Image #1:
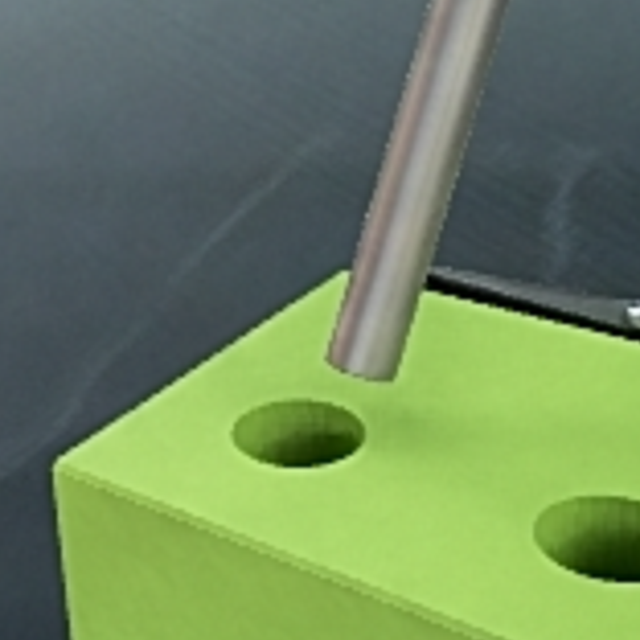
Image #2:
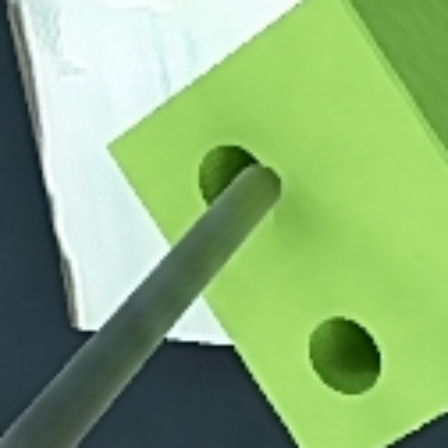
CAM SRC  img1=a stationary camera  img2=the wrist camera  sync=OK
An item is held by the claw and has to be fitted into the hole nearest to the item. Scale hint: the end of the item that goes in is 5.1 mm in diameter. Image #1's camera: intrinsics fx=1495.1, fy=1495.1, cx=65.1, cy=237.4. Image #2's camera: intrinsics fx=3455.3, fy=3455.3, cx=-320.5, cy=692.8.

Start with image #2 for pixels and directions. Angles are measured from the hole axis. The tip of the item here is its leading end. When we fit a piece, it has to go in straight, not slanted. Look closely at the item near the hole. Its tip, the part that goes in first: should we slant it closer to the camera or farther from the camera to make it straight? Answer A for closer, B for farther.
A

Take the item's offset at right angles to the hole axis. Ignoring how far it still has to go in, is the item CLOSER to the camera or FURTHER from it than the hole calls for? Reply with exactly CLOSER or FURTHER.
CLOSER

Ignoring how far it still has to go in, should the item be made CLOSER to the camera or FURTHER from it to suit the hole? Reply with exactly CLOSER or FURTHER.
FURTHER
